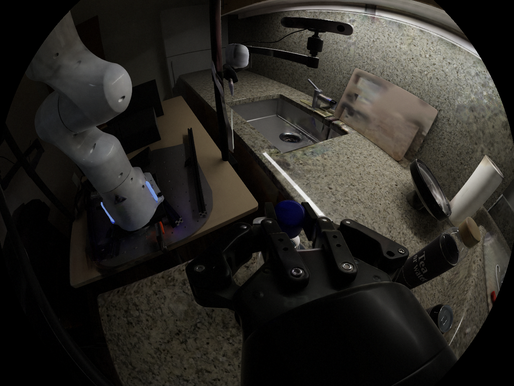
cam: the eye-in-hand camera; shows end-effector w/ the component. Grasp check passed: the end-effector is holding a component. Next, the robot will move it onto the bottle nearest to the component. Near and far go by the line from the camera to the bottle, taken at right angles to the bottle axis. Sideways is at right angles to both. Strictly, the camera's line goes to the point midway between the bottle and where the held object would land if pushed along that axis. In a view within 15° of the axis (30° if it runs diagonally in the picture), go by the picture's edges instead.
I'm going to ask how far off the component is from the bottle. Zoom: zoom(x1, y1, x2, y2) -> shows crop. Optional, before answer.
zoom(230, 160, 330, 260)
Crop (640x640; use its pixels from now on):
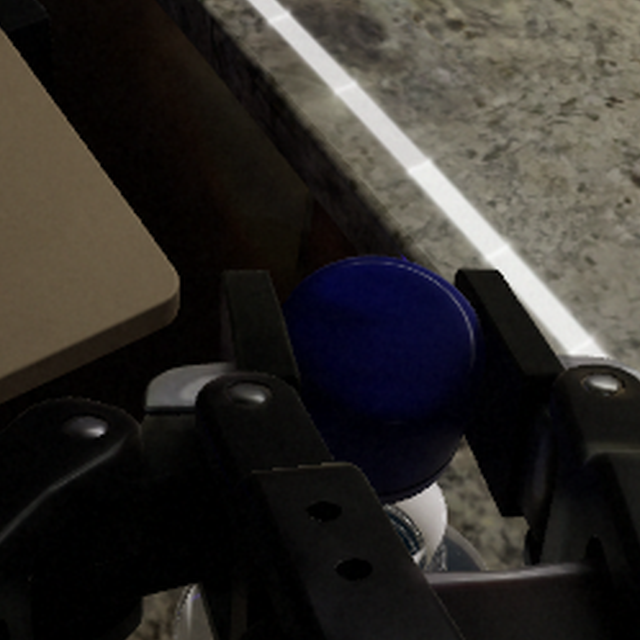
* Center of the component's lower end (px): (362, 417)
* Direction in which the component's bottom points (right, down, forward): [0.01, 0.64, 0.77]
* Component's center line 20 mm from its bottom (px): (380, 345)
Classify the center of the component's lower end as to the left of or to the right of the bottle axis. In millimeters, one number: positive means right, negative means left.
-7.2
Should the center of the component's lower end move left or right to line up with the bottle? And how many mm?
Right, 7.2 mm
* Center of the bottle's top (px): (377, 510)
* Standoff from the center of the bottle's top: 33.5 mm
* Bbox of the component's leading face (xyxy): [262, 334, 460, 508]
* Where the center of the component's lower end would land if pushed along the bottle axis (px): (333, 513)
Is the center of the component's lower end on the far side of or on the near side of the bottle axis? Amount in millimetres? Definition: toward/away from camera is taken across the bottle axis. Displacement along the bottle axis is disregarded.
Near side, 3.2 mm
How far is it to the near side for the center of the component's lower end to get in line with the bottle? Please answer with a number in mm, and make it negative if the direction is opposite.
-3.2
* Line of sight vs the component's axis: 30.7 deg
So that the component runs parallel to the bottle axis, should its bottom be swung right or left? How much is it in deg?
Left, 0.9 deg
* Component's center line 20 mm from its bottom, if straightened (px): (383, 343)
